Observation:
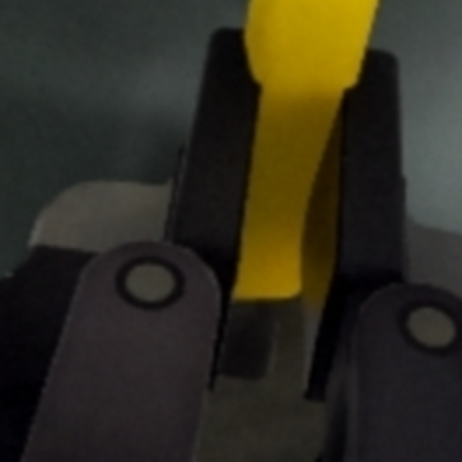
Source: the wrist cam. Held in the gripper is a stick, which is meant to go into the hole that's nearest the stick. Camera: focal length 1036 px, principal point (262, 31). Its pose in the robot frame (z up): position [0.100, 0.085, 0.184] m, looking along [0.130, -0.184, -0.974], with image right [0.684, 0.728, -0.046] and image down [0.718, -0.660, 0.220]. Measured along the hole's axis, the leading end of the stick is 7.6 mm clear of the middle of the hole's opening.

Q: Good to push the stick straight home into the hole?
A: Not yet. Tilt the stick's back end 4° away from the camera, pivoting on its leading end. Roll it 14° clockwise, as seen from its back end. Shift the stick 2.2 mm left and 4.7 mm towards the camera. Then push it straight in.

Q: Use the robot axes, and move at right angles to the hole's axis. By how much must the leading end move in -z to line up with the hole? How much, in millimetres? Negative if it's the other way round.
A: -4.4

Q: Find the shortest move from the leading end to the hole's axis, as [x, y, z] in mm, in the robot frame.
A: [-1.0, -2.5, 4.4]

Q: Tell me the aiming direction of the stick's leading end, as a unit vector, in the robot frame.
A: [0.55, -0.74, -0.38]

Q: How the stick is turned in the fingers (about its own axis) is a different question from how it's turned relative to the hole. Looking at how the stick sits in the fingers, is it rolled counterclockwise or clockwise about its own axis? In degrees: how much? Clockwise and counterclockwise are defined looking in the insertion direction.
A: Counterclockwise, 14°
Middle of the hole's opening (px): (225, 333)
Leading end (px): (254, 272)
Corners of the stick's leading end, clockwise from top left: (208, 241), (287, 240), (302, 304), (218, 307)
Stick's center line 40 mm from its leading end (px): (304, 35)
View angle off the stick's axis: 42°
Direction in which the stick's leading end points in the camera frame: [-0.15, 0.80, 0.58]
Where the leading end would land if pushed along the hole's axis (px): (246, 311)
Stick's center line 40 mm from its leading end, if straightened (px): (305, 21)
